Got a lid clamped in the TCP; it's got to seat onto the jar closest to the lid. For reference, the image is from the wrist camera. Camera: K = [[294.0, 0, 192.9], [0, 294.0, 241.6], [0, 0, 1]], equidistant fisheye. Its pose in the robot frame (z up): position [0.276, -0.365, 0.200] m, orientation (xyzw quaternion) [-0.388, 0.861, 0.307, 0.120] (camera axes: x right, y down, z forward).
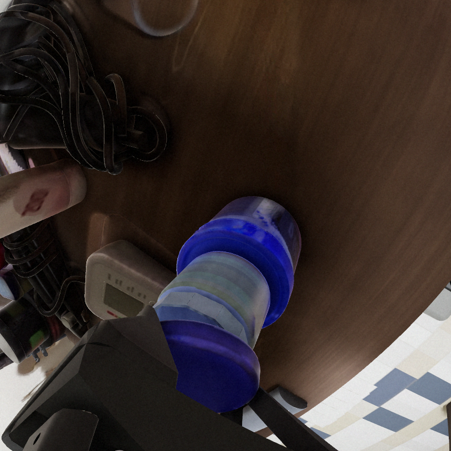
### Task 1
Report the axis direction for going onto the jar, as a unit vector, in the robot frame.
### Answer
[0.00, 0.00, -1.00]
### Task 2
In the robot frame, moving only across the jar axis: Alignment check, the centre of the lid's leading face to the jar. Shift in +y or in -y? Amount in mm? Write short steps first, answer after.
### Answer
Move right ≈ -6.3 mm, along [-0.93, -0.37, 0.00]
Move away from the camera ≈ 4.1 mm, along [-0.37, 0.93, 0.00]
y: -6.3 × -0.37 + 4.1 × 0.93 = 6.1 mm
Answer: +y, 6.1 mm
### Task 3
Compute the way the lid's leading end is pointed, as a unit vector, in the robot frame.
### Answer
[0.20, 0.16, -0.97]
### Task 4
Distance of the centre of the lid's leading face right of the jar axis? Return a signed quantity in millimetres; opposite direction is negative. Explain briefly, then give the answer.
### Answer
Leading end at (195, 361), jar at (189, 346)
Gap along the axis ≈ 8.4 mm
Pushed straight on, it lands at (203, 349)
Its miss has a component of 13.0 px right
Scale that way ≈ 2.06 px/mm
Offset = 13.0 / 2.06 = 6.3 mm
Answer: 6.3
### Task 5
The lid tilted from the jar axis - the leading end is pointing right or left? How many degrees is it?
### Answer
left, 14°
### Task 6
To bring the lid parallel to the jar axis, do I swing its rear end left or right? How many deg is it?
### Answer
left, 14°
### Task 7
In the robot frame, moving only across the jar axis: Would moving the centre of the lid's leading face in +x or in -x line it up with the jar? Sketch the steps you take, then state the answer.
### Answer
Move right ≈ -6.3 mm, along [-0.93, -0.37, 0.00]
Move away from the camera ≈ 4.1 mm, along [-0.37, 0.93, 0.00]
x: -6.3 × -0.93 + 4.1 × -0.37 = 4.3 mm
Answer: +x
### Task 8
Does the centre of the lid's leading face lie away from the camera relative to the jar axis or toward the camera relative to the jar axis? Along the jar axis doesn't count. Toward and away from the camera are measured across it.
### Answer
toward
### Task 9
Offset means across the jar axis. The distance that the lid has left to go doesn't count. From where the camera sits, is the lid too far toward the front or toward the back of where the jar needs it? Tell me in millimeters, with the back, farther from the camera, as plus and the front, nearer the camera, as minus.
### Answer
-4.1 mm
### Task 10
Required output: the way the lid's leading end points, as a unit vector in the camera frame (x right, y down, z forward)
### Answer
[0.20, -0.48, 0.85]
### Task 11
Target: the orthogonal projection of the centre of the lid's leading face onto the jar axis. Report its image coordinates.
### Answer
(181, 358)
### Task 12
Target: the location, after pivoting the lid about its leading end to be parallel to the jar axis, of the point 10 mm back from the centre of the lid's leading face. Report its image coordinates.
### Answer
(185, 377)
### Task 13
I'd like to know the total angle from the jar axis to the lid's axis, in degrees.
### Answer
15°
